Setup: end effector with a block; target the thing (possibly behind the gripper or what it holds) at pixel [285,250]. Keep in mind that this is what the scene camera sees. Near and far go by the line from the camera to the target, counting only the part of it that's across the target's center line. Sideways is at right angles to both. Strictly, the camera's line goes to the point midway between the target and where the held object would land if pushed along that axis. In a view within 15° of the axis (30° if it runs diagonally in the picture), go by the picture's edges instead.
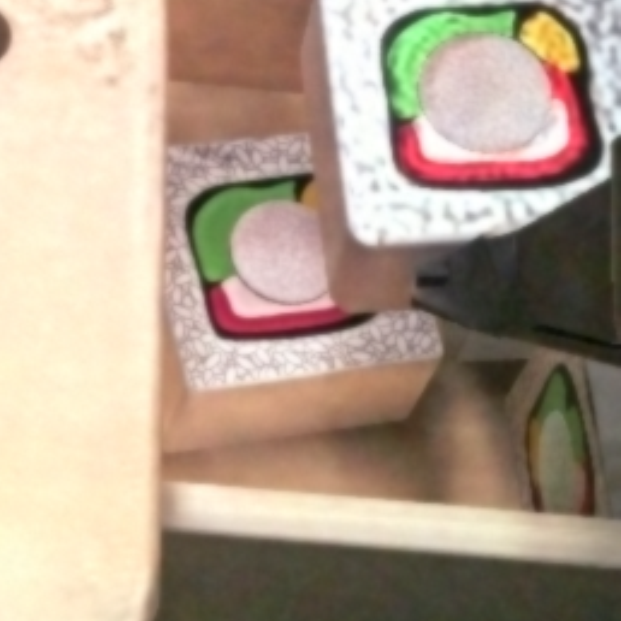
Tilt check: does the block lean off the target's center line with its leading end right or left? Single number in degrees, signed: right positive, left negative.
5
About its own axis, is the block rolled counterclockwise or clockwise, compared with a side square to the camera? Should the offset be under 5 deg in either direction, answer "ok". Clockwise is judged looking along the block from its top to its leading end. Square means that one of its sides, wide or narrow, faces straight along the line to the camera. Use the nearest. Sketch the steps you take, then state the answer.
Across its leading end, its midline runs from (312, 179) to (612, 162)
Square to the camera, that would run from (318, 125) to (608, 216)
So it's rolled about 23° counterclockwise
So: counterclockwise
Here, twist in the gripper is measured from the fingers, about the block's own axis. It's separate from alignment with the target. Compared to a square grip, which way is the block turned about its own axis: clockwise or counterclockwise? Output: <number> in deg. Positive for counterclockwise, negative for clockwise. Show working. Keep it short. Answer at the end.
Across its leading end, its midline runs from (312, 179) to (612, 162)
Square in the fingers, that would run from (311, 163) to (614, 177)
So it's rolled about 6° counterclockwise
So: 6
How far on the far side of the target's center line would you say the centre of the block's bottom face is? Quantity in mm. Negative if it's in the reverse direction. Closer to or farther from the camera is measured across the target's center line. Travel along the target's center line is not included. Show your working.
Leading end at (462, 170), target at (285, 250)
Gap along the axis ≈ 48.3 mm
Pushed straight on, it lands at (373, 338)
Its miss has a component of 40.3 px to the near side
Scale that way ≈ 6.43 px/mm
Offset = 40.3 / 6.43 = 6.3 mm
So: -6.3
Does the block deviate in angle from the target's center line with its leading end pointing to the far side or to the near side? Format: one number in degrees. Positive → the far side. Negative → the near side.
6
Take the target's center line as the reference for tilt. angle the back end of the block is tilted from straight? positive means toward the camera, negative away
+6°
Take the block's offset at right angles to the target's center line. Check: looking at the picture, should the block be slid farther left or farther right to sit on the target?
Farther left
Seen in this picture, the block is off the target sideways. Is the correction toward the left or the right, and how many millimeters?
Toward the left, 15.9 mm
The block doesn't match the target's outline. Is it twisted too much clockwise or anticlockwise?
clockwise
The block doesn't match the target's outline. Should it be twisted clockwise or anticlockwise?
anticlockwise
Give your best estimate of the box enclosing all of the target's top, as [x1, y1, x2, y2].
[125, 116, 448, 390]
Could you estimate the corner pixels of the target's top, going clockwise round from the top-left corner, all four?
(125, 150), (376, 116), (448, 352), (190, 390)
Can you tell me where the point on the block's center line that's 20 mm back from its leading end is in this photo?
(485, 100)
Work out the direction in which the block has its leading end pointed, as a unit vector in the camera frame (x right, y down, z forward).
[-0.02, 0.42, 0.91]
